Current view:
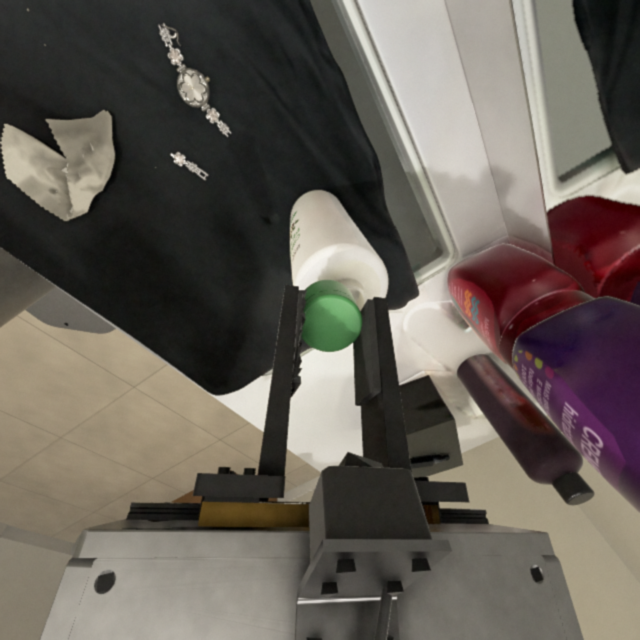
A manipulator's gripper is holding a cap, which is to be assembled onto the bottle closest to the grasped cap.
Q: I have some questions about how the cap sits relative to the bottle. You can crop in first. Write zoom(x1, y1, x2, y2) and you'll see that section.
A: zoom(230, 210, 410, 390)
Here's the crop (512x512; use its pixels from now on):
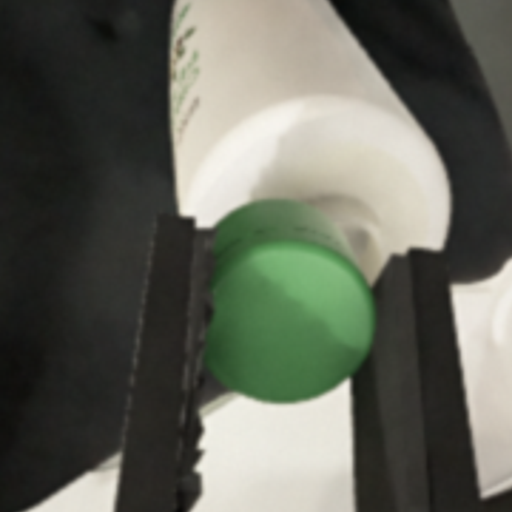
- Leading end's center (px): (273, 273)
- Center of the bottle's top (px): (333, 266)
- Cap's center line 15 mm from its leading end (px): (281, 304)
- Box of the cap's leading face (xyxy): [194, 197, 352, 344]
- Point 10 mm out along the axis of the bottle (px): (342, 289)
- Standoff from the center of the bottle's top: 16.8 mm
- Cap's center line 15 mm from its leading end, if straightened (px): (284, 314)
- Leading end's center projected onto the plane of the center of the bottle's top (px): (263, 234)
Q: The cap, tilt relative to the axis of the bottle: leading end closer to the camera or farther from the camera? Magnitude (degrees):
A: 9° farther
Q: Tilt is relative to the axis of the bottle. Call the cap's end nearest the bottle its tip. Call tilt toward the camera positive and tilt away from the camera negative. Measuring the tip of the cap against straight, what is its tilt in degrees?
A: -9°
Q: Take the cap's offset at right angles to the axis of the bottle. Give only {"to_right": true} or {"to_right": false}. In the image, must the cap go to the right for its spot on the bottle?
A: {"to_right": true}
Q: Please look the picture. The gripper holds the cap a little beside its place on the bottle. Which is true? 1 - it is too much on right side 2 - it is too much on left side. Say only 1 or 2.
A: 2
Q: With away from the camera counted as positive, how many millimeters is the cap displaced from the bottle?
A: -13.5 mm
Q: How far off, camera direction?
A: 13.5 mm too close to the camera.
